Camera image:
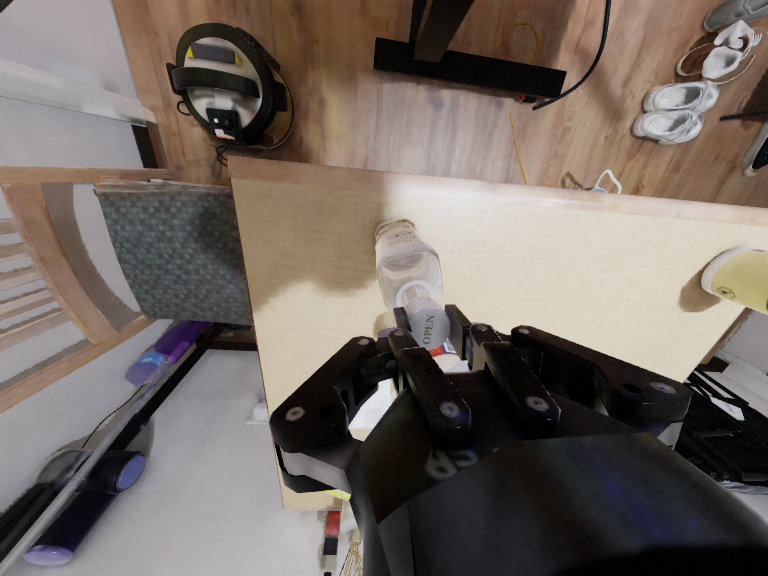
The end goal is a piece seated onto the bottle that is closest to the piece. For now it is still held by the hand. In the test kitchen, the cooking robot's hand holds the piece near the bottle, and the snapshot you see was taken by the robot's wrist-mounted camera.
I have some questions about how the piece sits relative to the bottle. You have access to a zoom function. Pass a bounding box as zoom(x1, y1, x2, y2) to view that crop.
zoom(380, 270, 480, 370)
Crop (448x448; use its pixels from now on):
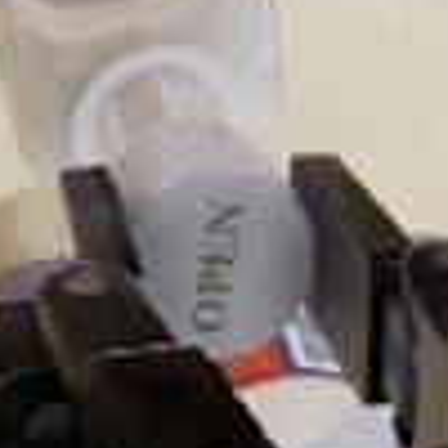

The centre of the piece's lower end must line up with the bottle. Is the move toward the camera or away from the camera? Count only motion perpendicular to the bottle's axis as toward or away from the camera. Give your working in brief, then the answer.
Leading end at (190, 213), bottle at (181, 187)
Gap along the axis ≈ 4.0 mm
Pushed straight on, it lands at (186, 200)
Its miss has a component of 13.9 px away from the camera
Scale that way ≈ 5.14 px/mm
Offset = 13.9 / 5.14 = 2.7 mm
=> Toward

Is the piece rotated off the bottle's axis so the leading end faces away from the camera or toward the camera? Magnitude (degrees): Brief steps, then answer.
If it were straight, the piece would be seen about 34° from end-on
It's seen about 24° from end-on
Its tail end leans 34 - 24 = 10° toward the camera, so its leading end points away from the camera
=> 10° away

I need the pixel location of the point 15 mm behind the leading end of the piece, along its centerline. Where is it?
(209, 249)

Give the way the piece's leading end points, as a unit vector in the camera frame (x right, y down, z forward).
[-0.03, -0.24, 0.97]

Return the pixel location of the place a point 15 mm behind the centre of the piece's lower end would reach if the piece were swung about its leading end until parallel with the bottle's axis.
(208, 267)

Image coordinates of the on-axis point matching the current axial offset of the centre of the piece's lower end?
(185, 200)

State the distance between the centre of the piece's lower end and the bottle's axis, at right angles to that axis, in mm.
2.7
